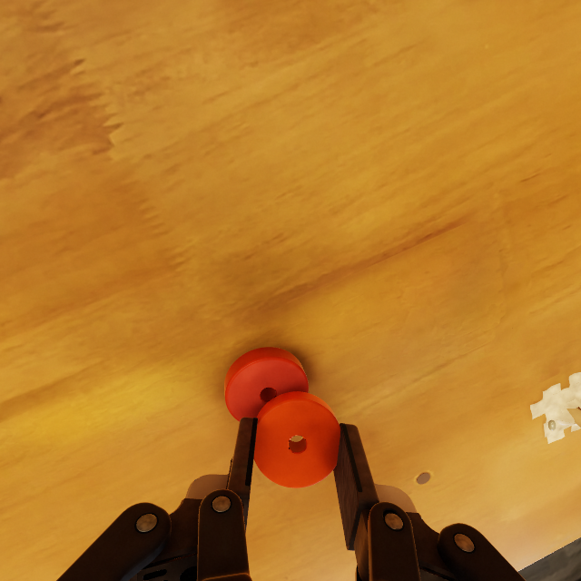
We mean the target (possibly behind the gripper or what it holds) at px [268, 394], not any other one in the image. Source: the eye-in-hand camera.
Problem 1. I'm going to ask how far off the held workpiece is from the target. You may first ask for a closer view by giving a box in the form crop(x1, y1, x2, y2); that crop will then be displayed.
crop(190, 320, 400, 530)
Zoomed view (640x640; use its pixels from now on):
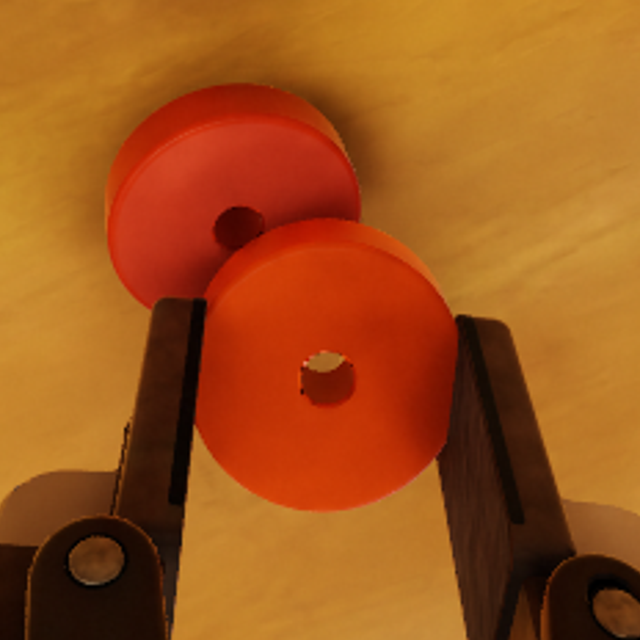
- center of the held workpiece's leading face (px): [322, 345]
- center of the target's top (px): [238, 228]
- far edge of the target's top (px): [266, 325]
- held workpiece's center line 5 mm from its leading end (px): [325, 362]
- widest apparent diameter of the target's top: 260 px
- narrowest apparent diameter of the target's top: 210 px
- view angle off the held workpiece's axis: 25°
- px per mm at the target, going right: 7.1
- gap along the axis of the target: 10.2 mm
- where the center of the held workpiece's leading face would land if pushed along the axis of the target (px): [307, 295]
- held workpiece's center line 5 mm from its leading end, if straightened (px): [331, 372]
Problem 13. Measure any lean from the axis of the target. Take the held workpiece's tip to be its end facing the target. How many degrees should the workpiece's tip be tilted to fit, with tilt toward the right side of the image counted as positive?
-5°
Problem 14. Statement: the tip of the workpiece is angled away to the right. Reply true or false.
true
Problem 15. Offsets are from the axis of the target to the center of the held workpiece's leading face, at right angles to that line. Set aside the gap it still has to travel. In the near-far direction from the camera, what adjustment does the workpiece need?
Move it nearer the camera.
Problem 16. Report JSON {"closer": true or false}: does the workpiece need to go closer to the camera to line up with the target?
{"closer": true}
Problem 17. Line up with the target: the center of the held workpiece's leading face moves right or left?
left
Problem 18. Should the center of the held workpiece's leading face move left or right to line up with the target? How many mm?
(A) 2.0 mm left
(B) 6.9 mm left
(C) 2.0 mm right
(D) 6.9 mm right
B
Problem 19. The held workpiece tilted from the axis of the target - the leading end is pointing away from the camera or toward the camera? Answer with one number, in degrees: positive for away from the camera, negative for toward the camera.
19
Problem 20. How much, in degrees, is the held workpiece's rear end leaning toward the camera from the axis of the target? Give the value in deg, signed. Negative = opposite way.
19
